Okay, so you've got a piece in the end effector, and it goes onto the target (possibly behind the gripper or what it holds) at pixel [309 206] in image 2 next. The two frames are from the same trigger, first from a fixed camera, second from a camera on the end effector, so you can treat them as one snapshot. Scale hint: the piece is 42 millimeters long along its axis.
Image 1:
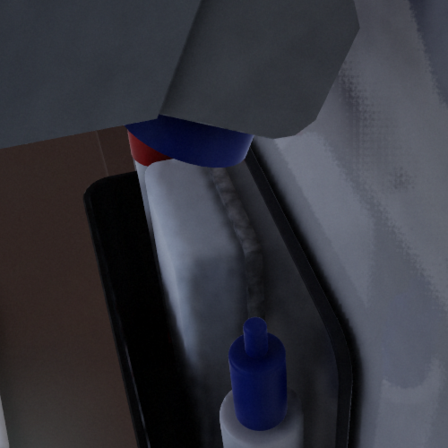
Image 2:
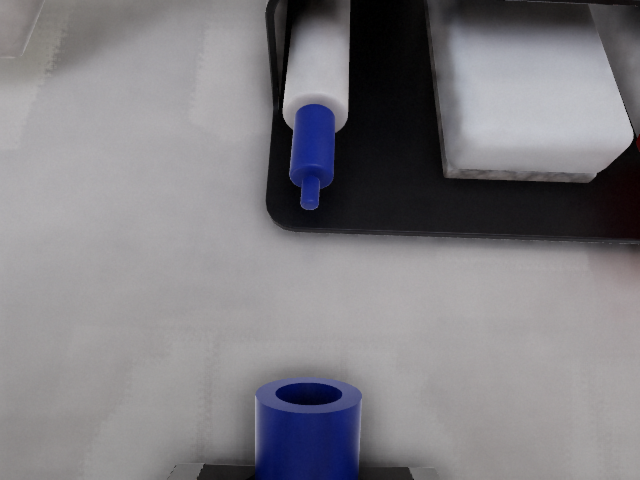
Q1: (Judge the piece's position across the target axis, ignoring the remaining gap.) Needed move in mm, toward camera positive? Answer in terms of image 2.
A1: -8.3 mm
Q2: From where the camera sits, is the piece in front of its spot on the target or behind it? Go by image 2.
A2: in front
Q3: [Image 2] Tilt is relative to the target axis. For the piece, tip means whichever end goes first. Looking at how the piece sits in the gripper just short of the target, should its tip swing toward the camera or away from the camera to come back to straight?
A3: Its tip should swing 24.6° away from the camera.
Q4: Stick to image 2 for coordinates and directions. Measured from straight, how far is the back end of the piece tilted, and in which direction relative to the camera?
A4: 24.6°, away from the camera
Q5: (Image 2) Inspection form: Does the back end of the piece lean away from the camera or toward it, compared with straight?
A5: The back end leans 24.6° away from the camera.
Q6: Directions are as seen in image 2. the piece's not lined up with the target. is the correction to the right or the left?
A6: to the left
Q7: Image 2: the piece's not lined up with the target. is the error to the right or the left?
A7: to the right
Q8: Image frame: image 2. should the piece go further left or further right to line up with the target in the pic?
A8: further left
